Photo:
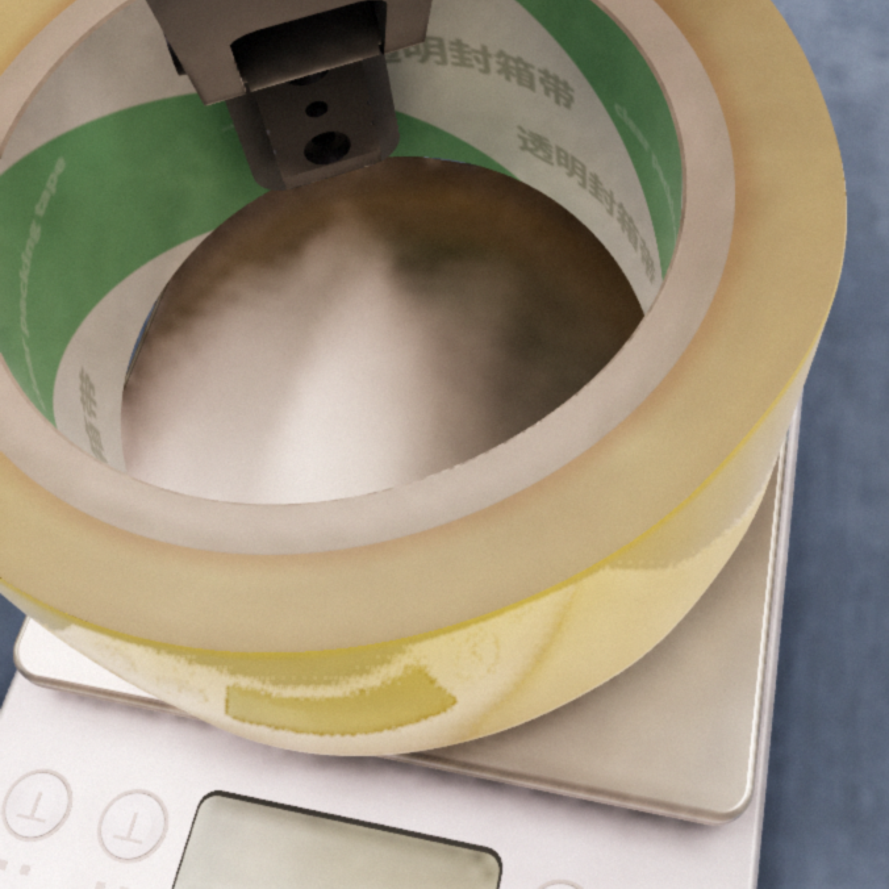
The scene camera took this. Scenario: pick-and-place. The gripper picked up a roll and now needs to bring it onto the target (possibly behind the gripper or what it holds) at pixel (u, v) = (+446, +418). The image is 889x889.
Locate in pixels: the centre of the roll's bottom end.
(395, 373)
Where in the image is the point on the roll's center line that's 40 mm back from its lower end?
(349, 209)
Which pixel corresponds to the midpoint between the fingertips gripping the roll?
(297, 68)
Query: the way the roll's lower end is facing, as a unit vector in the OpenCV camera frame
[0.05, 0.47, 0.88]
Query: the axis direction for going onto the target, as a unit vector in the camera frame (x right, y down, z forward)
[0.02, 0.50, 0.87]
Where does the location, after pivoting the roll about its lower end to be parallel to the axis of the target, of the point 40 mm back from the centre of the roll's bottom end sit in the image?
(362, 199)
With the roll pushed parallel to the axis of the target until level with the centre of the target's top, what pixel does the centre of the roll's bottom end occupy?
(401, 402)
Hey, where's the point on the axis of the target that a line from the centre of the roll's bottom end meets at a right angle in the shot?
(442, 390)
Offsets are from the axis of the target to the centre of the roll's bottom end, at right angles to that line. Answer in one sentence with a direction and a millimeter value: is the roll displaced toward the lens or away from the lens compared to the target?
It is displaced 4.0 mm away from the lens.
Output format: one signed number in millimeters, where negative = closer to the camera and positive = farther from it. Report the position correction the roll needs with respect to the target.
-4.0
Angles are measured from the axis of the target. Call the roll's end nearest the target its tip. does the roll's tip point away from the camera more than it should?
yes
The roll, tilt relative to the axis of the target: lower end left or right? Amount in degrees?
right, 2 degrees
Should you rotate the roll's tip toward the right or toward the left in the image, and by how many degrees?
Toward the left, 2°
